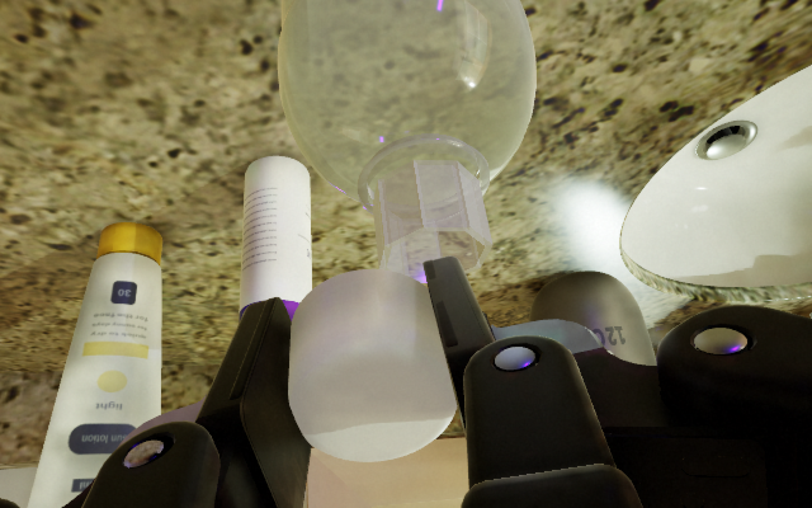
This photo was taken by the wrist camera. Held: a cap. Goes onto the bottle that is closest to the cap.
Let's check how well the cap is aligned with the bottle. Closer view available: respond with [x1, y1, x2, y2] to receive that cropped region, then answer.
[160, 48, 620, 508]
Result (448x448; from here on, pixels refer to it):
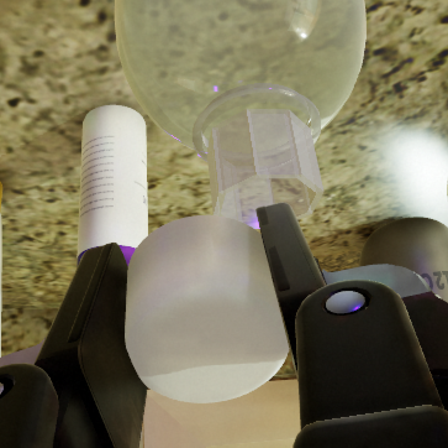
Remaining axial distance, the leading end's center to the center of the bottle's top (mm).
14.1 mm
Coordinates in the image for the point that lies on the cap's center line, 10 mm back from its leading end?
[206, 313]
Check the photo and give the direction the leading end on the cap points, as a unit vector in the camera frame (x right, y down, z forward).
[-0.10, -0.56, 0.82]
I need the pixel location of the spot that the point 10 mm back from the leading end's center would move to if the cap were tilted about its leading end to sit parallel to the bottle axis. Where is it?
[208, 326]
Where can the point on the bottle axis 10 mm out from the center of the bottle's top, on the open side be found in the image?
[275, 248]
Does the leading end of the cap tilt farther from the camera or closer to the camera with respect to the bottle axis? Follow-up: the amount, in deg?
24 degrees farther
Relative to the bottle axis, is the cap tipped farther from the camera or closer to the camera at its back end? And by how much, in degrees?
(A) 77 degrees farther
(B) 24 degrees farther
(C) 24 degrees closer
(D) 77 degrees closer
C
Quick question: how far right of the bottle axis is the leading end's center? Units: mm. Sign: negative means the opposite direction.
-14.2
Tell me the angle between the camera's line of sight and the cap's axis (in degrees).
42
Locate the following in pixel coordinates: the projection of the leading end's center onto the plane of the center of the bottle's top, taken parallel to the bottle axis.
[197, 209]
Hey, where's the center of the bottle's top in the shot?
[268, 203]
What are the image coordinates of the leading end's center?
[203, 275]
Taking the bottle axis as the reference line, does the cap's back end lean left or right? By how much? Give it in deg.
1 degree right
